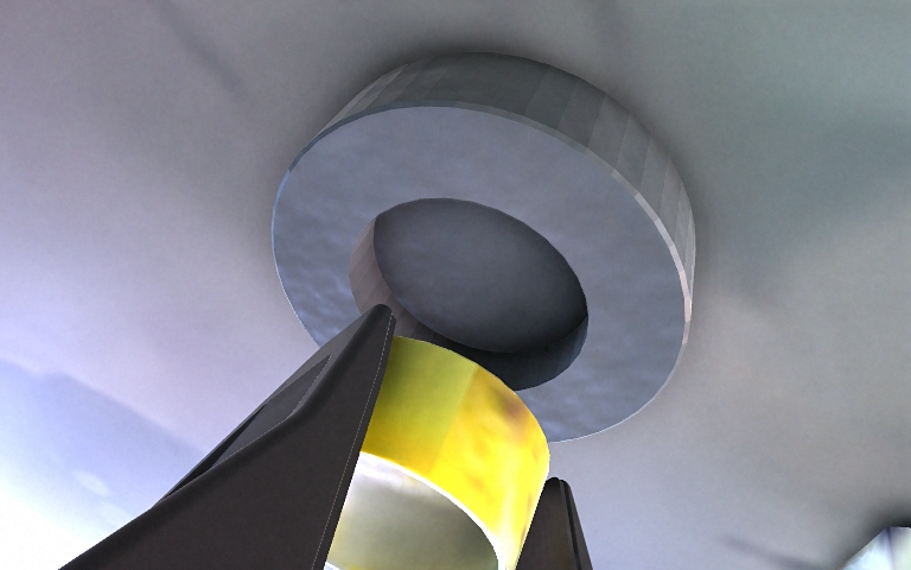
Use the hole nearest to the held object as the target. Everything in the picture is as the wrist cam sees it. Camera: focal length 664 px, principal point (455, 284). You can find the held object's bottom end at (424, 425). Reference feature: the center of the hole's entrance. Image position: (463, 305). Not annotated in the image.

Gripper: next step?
Shift the held object 2.2 mm left and 5.2 mm toward the camera. Then push it straight in.
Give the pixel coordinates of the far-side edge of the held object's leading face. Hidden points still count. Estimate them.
(397, 483)
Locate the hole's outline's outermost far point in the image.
(431, 377)
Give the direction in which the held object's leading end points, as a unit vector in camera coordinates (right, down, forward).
[0.32, -0.63, 0.71]
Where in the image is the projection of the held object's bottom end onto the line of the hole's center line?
(419, 400)
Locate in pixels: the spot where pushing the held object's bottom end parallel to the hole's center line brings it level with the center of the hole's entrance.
(466, 330)
